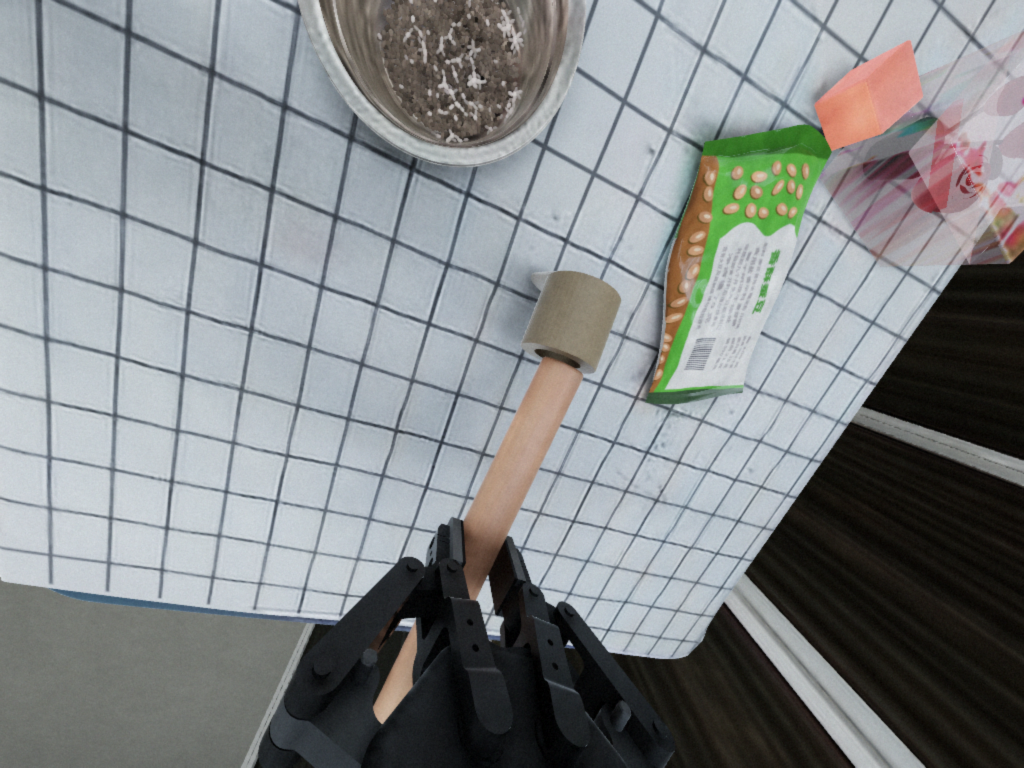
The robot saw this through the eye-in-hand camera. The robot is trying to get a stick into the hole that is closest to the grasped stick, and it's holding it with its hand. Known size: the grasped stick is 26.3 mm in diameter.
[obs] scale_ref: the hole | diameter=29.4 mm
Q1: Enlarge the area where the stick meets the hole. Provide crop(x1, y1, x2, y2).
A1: crop(460, 320, 690, 550)
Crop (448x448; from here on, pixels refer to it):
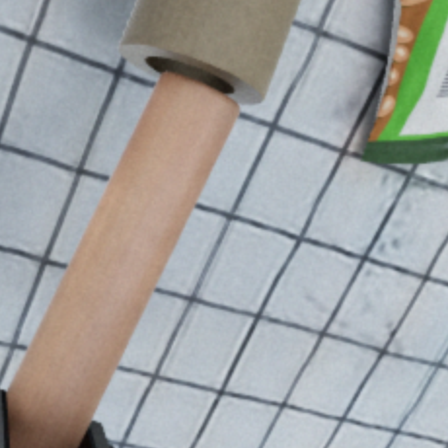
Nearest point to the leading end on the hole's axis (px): (185, 85)
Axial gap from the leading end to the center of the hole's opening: 3 mm

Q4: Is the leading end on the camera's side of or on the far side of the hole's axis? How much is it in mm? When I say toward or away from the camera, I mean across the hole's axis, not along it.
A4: Unclear from this view: probably between 15 mm to the camera's side and 3 mm to the camera's side. I'd look again from closer, or from another side.

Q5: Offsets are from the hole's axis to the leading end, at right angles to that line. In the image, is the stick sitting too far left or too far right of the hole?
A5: Right

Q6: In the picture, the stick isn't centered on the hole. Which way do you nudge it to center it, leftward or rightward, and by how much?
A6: Leftward, 5 mm
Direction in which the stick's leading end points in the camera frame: [0.44, -0.90, 0.01]

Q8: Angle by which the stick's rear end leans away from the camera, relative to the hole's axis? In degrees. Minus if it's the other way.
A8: 4.0

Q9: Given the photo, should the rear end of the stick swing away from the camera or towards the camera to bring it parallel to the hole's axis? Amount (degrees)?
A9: Towards, 4.0°
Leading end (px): (202, 88)
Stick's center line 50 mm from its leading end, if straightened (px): (142, 245)
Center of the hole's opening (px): (189, 75)
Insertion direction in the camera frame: [0.36, -0.93, 0.09]
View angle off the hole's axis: 77.7°
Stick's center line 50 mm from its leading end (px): (129, 238)
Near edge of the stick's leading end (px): (204, 82)
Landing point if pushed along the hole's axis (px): (206, 78)
